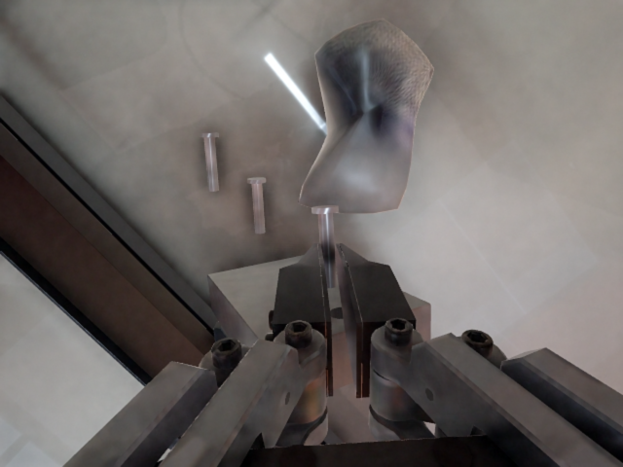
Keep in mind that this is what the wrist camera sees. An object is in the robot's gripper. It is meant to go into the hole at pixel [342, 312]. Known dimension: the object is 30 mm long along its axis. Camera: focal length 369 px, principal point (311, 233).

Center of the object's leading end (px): (329, 285)
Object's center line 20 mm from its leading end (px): (326, 233)
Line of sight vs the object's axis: 72°
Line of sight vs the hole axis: 65°
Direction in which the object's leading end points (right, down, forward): [0.07, 0.98, 0.16]
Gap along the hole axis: 6.7 mm
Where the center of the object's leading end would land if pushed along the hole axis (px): (330, 302)
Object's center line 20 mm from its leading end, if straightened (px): (326, 234)
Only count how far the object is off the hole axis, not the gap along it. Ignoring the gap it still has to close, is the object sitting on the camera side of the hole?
No
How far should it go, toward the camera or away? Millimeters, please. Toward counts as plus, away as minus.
+9.5 mm
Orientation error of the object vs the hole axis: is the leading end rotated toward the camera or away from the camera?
Toward
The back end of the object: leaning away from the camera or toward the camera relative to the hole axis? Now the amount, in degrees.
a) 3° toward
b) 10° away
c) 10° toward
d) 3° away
d
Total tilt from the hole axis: 3°
